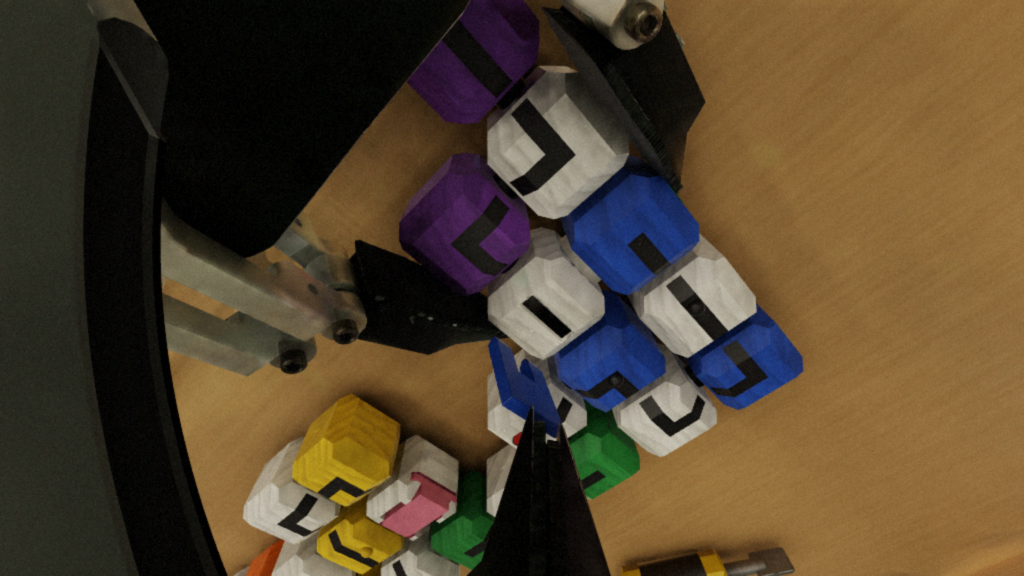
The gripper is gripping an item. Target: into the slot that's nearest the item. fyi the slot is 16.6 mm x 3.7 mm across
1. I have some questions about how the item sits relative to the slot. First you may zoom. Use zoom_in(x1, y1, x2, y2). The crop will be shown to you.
zoom_in(360, 250, 590, 480)
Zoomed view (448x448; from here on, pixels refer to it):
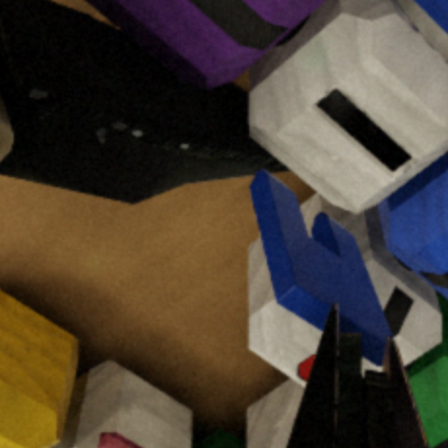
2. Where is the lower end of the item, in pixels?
(298, 199)
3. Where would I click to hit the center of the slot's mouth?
(365, 133)
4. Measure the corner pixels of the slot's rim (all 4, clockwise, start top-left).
(316, 106), (336, 89), (413, 158), (392, 174)
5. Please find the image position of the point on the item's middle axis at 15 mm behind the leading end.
(324, 280)
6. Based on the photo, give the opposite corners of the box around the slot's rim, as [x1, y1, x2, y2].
[316, 89, 413, 174]
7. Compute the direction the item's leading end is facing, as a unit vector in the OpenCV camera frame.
[-0.19, -0.47, 0.86]
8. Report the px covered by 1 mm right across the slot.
7.0
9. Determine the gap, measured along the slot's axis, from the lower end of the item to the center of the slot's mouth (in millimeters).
18
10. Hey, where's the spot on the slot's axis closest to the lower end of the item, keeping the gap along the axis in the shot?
(382, 211)
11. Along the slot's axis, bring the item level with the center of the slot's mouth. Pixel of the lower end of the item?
(292, 121)
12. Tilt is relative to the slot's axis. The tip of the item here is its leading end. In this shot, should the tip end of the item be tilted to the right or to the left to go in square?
It should be tilted to the right.
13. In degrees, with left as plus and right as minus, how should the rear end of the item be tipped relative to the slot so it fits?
+8°
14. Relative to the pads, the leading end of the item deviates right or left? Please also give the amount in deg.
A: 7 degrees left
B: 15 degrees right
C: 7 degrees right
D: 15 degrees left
D
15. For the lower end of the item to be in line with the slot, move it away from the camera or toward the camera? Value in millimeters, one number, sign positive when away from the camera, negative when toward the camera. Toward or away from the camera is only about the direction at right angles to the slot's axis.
4
